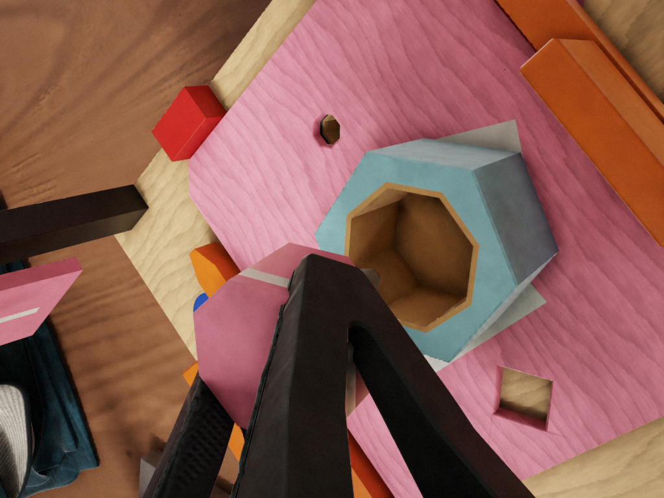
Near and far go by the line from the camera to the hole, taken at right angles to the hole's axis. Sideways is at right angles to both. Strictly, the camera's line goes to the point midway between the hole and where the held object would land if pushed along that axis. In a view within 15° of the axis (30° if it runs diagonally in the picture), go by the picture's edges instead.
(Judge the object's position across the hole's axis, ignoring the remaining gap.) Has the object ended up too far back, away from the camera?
Yes
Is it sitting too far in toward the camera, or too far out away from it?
Too far out away from it
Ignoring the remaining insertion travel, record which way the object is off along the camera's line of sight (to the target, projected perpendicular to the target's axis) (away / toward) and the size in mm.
Away, 1.5 mm
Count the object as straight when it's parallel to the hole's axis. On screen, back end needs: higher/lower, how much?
Higher, 7°
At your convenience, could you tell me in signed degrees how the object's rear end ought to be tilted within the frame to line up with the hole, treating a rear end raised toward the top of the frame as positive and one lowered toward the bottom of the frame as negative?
+7°
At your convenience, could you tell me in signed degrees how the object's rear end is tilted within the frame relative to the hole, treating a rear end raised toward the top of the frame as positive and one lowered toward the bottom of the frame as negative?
-7°
